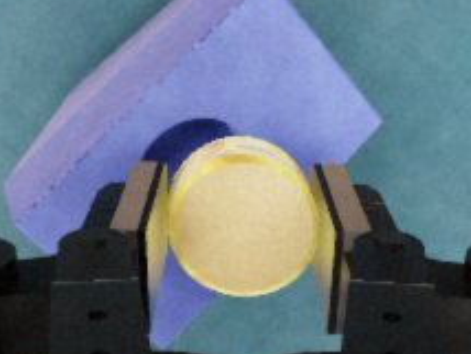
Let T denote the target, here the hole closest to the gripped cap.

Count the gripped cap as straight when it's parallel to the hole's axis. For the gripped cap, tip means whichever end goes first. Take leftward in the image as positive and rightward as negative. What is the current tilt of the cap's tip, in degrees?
-21.1°

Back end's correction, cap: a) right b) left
a

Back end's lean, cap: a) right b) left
b

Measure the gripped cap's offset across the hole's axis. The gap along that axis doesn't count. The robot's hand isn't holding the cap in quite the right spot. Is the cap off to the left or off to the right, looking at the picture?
It's off to the right.

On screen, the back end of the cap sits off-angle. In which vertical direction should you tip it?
Down

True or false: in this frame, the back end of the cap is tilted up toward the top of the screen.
True
